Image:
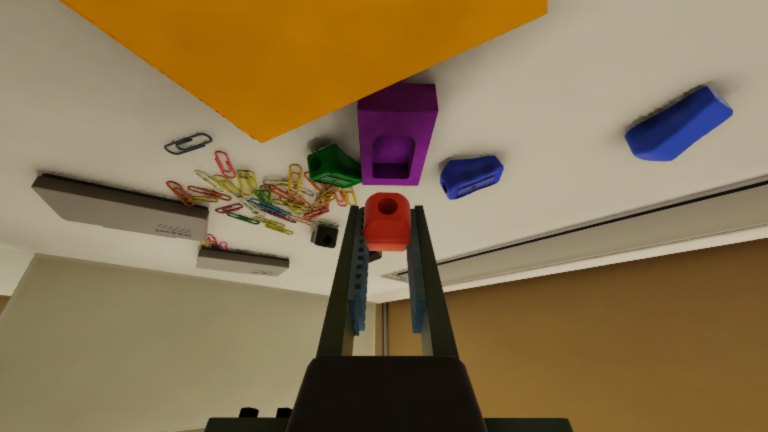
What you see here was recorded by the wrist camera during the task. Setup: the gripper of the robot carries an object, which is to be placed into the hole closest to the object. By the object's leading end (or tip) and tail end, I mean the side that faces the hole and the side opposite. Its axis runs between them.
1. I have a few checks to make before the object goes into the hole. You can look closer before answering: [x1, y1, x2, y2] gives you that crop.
[260, 100, 490, 330]
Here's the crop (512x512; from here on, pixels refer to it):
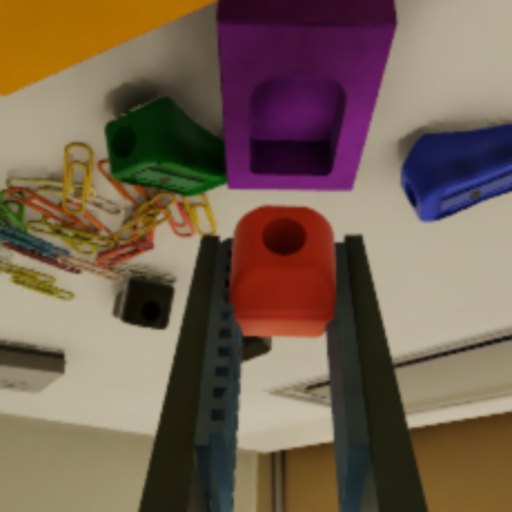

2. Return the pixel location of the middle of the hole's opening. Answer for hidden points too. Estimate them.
(295, 131)

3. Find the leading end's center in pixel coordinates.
(282, 257)

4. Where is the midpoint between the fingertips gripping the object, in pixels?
(282, 282)

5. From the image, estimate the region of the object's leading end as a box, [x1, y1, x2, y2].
[234, 205, 333, 298]

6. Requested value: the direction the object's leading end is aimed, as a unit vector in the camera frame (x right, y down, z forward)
[0.02, -0.84, 0.54]

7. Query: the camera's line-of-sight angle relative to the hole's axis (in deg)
52.3

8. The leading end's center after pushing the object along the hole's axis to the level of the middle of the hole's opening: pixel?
(281, 126)

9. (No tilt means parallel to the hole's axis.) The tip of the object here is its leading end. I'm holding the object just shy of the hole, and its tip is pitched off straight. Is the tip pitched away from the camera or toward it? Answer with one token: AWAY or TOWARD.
AWAY

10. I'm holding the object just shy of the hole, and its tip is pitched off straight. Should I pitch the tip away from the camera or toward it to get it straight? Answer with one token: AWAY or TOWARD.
TOWARD

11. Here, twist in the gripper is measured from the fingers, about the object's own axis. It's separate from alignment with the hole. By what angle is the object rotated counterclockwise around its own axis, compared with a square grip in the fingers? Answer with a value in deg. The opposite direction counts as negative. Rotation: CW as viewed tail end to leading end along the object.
-1.3

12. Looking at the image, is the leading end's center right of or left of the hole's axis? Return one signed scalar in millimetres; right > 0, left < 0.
-3.1

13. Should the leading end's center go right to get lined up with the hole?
Yes
